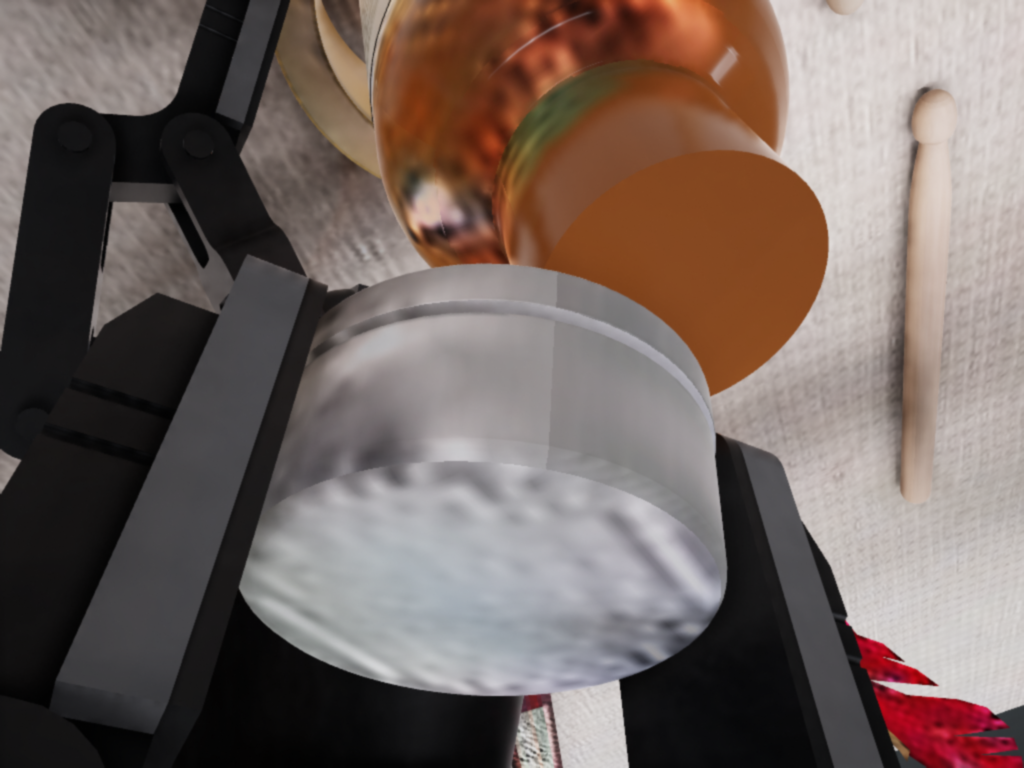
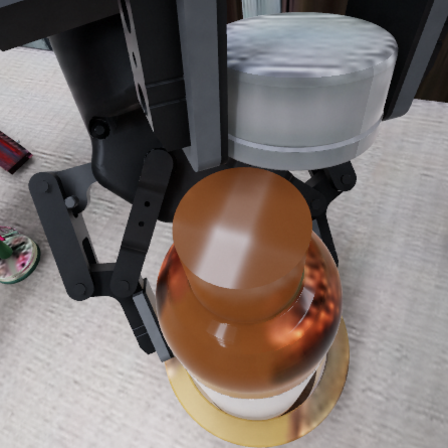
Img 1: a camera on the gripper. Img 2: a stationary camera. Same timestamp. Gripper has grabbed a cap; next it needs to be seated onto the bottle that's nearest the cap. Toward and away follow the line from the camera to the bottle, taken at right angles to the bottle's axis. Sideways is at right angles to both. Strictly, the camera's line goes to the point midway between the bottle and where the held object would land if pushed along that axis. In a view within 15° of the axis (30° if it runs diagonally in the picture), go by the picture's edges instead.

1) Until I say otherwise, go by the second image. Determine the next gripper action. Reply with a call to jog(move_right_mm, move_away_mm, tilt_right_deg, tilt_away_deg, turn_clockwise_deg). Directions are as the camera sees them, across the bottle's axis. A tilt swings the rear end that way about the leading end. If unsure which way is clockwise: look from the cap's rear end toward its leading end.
jog(-11.9, -20.7, -3, -15, 0)
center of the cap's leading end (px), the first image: (495, 426)
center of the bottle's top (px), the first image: (683, 297)
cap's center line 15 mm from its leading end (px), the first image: (487, 565)
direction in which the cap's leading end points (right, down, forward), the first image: [0.03, -0.74, 0.67]
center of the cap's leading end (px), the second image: (287, 120)
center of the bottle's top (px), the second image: (240, 221)
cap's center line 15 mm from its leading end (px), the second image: (292, 57)
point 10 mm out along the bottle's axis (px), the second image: (237, 199)
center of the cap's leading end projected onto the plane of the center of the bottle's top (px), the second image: (285, 154)
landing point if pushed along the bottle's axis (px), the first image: (473, 349)
